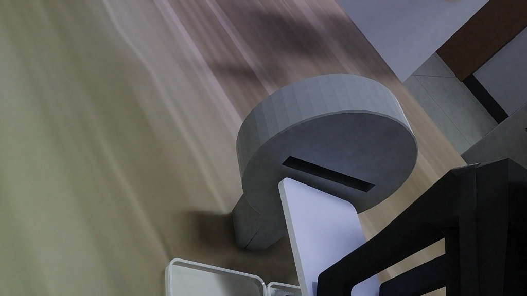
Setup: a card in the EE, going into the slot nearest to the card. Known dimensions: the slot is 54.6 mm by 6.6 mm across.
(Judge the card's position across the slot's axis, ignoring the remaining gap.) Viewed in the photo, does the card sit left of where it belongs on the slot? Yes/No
Yes
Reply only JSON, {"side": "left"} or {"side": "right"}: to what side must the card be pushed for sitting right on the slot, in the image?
{"side": "right"}
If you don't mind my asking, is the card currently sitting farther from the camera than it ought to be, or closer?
farther
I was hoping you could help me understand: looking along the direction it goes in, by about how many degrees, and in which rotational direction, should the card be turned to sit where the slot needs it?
6° counterclockwise
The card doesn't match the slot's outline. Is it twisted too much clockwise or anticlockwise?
clockwise
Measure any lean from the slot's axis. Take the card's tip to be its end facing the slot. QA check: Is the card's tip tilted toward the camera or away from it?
The tip is tilted 2° toward the camera.
